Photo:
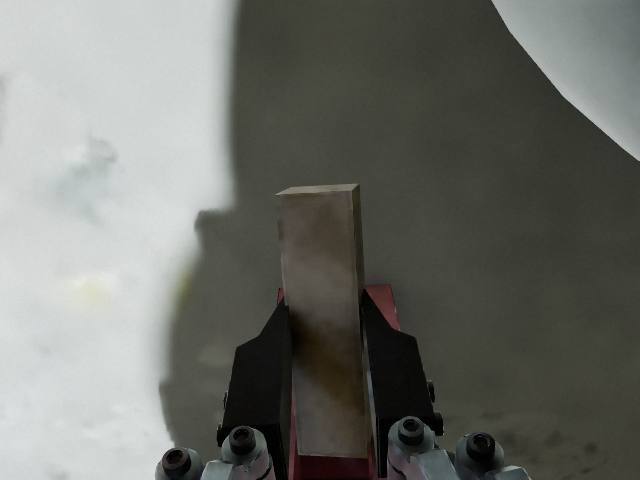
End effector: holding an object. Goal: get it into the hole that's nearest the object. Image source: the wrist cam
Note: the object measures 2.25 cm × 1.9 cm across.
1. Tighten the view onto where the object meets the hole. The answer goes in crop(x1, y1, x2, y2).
crop(150, 130, 500, 480)
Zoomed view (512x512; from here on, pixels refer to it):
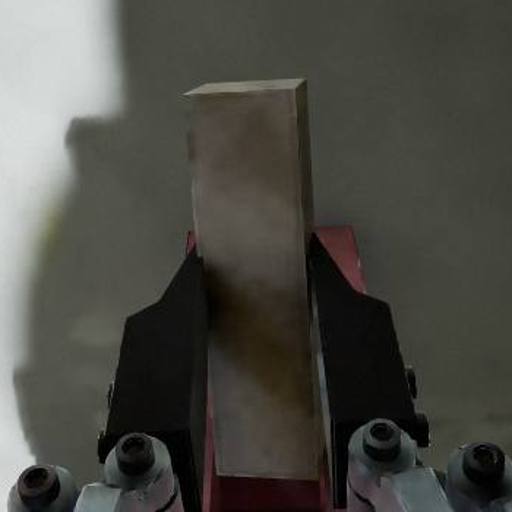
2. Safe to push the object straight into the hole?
No. Tilt the object's tail end 17° towards the camera, pivoting on its leading end. Twist it 9° counterclockwise, as seen from its tail end. Shift the object 1.6 mm left. Then push it straight in.
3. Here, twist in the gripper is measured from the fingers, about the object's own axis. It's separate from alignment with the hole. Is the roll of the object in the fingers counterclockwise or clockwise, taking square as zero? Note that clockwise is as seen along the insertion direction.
Clockwise
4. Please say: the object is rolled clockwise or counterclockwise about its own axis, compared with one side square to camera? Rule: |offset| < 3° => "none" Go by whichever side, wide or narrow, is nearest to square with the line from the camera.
Clockwise
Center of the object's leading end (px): (273, 453)
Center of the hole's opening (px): (267, 469)
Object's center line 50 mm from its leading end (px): (258, 243)
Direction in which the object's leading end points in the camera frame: [0.07, 0.98, 0.20]
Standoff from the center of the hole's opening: 4.4 mm
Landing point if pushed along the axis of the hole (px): (274, 466)
